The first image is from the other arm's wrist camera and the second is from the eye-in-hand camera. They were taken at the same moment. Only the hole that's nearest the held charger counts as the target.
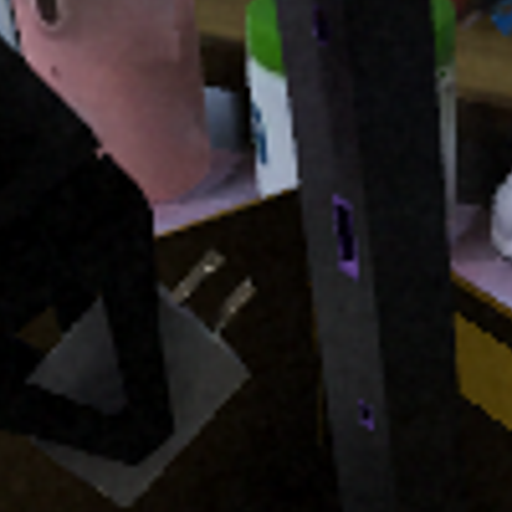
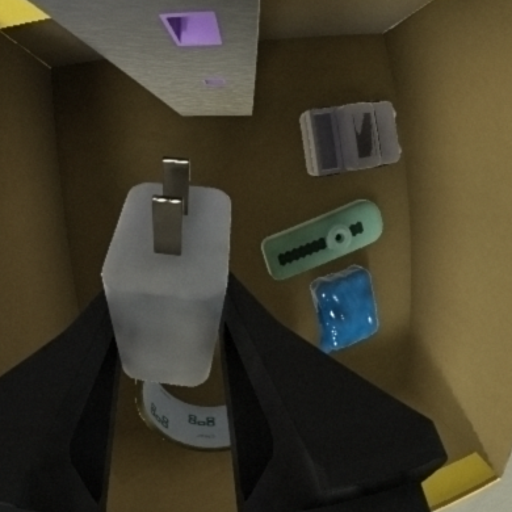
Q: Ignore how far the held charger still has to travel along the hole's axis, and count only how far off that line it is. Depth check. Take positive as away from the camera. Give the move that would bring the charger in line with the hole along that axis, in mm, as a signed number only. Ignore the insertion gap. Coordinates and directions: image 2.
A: -2.7
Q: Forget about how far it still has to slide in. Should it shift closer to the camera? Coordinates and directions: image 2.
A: Yes
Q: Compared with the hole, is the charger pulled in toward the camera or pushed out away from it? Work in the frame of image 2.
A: Pushed out
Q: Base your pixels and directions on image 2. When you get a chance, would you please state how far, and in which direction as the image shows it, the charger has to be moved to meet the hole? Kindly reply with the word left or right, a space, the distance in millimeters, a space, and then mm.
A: right 4.2 mm
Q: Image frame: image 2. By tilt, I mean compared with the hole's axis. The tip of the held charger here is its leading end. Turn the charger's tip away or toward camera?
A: away
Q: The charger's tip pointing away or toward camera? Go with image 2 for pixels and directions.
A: toward
